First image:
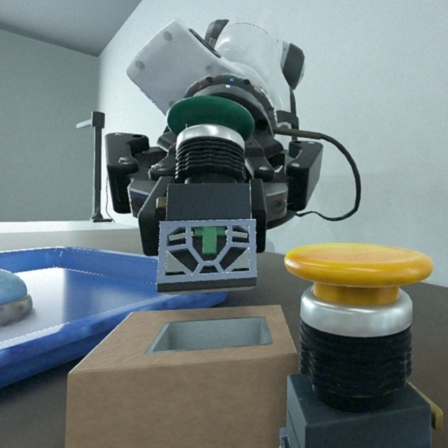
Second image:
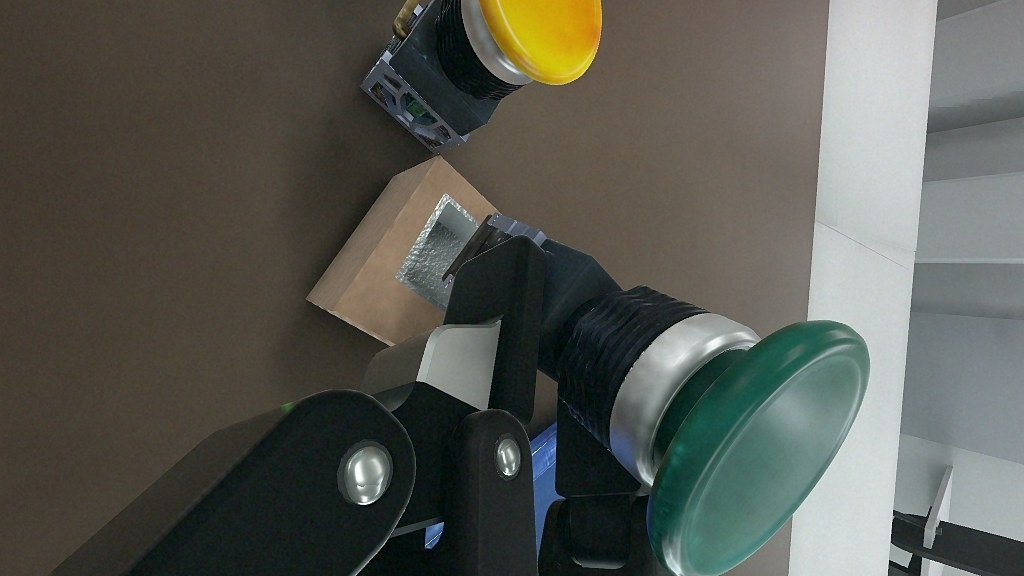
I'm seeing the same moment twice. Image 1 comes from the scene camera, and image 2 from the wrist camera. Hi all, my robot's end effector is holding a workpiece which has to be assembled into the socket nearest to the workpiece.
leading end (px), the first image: (210, 291)
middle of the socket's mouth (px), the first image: (215, 332)
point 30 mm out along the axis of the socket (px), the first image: (217, 256)
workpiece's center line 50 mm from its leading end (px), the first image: (213, 174)
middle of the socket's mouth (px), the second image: (471, 273)
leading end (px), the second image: (505, 279)
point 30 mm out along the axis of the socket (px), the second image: (531, 277)
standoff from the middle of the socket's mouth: 16.3 mm
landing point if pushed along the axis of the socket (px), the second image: (475, 277)
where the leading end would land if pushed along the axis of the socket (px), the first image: (209, 332)
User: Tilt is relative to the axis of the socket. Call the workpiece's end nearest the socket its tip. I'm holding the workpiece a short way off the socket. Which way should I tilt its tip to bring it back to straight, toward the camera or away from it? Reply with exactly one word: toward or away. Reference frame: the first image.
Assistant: away
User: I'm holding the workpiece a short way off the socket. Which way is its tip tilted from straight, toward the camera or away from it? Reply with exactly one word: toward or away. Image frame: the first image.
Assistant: toward
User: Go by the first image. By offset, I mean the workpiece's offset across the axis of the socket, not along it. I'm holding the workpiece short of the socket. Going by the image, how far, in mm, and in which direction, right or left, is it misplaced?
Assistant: 2.1 mm, left
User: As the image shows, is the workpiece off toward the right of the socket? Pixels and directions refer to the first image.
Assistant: No
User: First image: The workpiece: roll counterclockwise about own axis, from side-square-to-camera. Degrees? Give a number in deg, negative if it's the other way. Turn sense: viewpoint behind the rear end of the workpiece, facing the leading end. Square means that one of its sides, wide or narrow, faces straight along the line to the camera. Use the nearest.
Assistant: -4.3
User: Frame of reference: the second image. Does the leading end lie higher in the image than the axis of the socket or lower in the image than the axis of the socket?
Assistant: lower
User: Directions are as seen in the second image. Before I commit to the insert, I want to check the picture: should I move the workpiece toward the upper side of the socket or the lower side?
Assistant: Move it toward the upper side in the picture.
